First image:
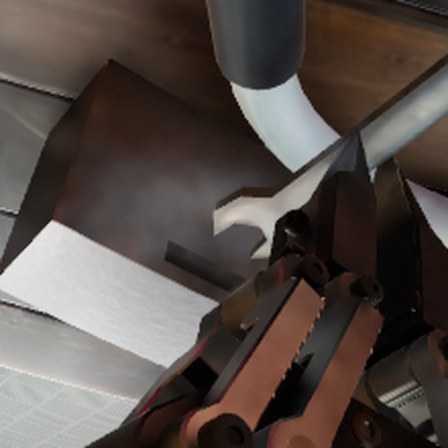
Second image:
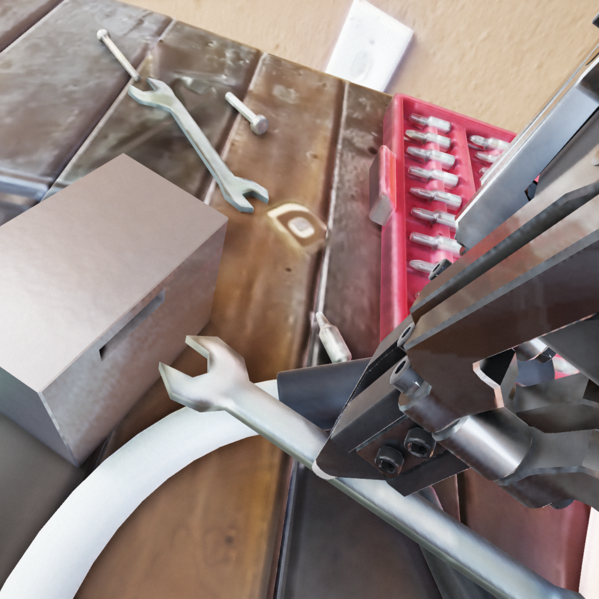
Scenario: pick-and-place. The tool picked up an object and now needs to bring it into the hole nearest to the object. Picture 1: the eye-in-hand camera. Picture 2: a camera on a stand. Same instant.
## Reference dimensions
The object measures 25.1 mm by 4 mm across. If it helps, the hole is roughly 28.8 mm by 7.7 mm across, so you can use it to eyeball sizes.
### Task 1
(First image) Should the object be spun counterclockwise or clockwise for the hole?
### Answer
Counterclockwise
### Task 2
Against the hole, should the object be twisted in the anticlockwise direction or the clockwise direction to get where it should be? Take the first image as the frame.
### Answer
anticlockwise
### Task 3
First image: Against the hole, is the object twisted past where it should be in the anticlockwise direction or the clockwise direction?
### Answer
clockwise
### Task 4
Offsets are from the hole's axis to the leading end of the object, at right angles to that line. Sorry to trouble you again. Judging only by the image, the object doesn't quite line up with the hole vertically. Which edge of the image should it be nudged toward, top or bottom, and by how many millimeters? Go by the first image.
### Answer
Bottom, 1.9 mm
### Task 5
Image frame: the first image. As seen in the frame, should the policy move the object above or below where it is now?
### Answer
Below
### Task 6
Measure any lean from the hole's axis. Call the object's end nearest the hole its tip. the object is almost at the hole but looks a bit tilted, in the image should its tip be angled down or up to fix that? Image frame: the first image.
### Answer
its tip should be angled down.
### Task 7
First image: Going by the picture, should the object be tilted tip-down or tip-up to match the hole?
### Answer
tip-down
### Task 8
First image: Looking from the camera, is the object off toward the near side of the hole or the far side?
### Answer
Far side
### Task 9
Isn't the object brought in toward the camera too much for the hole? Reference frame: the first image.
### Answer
No
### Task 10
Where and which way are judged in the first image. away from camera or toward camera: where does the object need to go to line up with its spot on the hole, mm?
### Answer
toward camera, 1.9 mm
